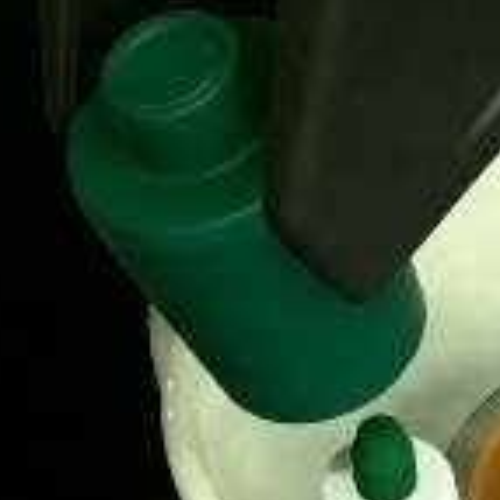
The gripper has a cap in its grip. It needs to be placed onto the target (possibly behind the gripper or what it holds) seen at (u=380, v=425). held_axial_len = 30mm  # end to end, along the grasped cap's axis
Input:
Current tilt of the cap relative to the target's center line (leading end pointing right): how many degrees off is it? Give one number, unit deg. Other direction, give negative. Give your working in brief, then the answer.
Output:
Leading end at (321, 334)
20 mm back along its center line: (223, 167)
If it were straight, that would be at (311, 121)
The difference has a component of 88.5 px left
At about 14.78 px/mm, that's 88.5 / 14.78 = 6.0 mm
Its top leans asin(6.0 / 20) = 17° that way, so its leading end points right
=> 17

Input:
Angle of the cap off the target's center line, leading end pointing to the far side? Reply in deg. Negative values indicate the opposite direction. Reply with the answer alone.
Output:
11

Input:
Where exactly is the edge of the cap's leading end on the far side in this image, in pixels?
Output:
(312, 247)

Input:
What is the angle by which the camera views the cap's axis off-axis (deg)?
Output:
41°

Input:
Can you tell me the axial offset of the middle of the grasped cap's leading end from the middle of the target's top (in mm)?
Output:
10.6 mm

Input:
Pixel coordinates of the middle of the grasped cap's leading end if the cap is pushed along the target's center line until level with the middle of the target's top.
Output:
(325, 431)

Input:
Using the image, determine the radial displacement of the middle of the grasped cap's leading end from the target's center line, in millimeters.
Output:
4.4 mm
